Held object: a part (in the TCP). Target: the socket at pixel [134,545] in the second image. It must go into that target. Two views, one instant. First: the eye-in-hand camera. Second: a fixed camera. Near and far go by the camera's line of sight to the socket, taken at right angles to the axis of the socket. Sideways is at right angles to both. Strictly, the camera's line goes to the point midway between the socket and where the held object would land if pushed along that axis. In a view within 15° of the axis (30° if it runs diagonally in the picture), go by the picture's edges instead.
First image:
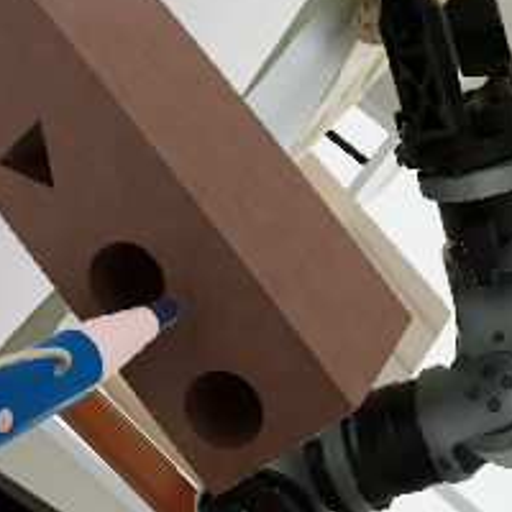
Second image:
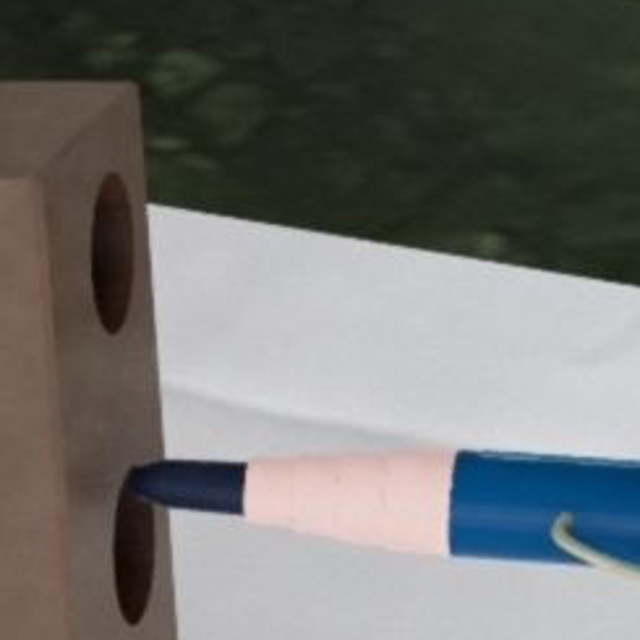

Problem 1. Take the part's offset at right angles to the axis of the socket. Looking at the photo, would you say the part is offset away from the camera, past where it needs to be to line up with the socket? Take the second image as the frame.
No

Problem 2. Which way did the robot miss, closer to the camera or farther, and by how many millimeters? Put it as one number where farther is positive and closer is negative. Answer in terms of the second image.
-6.3 mm

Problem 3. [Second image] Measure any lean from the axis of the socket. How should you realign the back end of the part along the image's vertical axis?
Tilt it up

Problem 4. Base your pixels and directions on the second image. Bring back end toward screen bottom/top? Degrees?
Toward screen top, 3°

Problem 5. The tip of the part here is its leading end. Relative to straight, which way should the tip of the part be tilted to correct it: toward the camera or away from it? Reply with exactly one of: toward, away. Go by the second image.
away

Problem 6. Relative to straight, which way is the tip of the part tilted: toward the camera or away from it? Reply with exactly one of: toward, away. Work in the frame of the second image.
toward
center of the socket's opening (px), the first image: [125, 282]
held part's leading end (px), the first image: [177, 304]
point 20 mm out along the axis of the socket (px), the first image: [45, 334]
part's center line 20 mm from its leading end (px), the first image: [83, 355]
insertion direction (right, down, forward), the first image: [0.51, -0.21, 0.83]
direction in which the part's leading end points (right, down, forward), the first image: [0.60, -0.18, 0.78]
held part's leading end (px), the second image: [126, 480]
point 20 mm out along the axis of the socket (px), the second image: [431, 550]
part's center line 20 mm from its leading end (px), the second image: [433, 502]
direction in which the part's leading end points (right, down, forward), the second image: [-1.00, -0.07, 0.05]
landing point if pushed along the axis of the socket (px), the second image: [110, 480]
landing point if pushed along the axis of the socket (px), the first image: [180, 302]

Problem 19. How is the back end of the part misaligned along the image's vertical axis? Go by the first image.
Tilted up

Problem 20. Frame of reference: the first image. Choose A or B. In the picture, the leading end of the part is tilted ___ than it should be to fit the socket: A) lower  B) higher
A

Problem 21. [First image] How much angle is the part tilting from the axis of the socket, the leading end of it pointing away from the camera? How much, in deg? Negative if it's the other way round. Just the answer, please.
-4

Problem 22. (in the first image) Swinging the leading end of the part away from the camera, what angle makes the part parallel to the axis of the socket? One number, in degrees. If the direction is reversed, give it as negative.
4
